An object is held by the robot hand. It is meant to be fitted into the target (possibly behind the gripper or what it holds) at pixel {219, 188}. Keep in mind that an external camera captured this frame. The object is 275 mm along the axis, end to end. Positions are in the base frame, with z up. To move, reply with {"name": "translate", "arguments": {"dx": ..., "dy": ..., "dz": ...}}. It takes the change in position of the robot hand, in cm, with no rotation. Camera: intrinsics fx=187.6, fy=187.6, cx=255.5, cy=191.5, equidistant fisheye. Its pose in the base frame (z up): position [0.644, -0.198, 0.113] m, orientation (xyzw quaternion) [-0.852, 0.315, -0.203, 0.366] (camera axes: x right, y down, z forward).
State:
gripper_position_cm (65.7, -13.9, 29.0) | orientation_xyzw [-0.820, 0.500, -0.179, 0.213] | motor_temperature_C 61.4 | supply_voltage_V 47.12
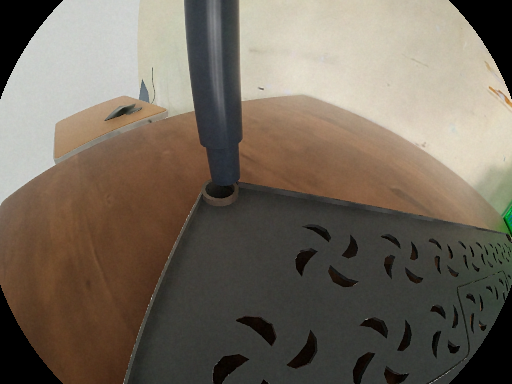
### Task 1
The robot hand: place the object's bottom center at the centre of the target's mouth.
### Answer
{"name": "translate", "arguments": {"dx": -0.2, "dy": 0.1, "dz": -0.6}}
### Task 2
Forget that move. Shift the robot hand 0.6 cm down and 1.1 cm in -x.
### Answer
{"name": "translate", "arguments": {"dx": -1.1, "dy": 0.0, "dz": -0.6}}
